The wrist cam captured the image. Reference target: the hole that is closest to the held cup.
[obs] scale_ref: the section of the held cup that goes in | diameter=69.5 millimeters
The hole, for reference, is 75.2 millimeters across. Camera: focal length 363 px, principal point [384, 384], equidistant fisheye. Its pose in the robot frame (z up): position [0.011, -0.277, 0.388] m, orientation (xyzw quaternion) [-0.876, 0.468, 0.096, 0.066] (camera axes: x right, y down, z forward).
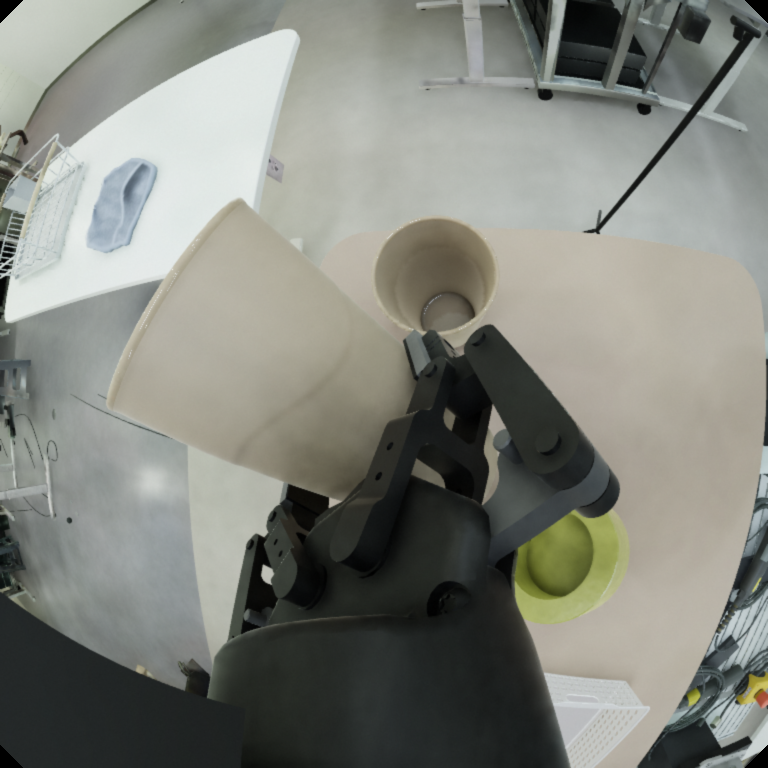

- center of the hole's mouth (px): [549, 554]
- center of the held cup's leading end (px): [448, 470]
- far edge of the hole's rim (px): [511, 544]
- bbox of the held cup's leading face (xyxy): [404, 417, 499, 527]
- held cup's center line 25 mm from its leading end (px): [418, 453]
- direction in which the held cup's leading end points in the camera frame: [0.70, 0.49, 0.51]
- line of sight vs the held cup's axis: 43°
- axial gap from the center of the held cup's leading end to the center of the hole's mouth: 137.6 mm
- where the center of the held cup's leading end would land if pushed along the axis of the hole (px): [545, 506]

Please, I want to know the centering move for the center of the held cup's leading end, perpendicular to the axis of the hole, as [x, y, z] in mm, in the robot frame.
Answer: [-27.3, -22.5, 21.4]

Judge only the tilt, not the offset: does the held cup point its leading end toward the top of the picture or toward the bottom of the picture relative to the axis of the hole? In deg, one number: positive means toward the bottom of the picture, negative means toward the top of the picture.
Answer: 6

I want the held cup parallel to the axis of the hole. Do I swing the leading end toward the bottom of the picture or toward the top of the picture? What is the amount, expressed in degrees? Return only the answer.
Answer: 6° up

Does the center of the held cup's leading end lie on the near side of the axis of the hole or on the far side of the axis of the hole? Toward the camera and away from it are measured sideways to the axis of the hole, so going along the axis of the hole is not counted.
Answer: far side

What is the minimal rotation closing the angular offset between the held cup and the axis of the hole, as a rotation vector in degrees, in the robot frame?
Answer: [4, -3, 3]

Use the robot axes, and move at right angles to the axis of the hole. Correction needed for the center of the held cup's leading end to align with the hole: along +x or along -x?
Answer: -x

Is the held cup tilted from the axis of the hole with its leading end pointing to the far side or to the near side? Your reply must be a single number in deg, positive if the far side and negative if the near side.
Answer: -1
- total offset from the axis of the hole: 41.3 mm
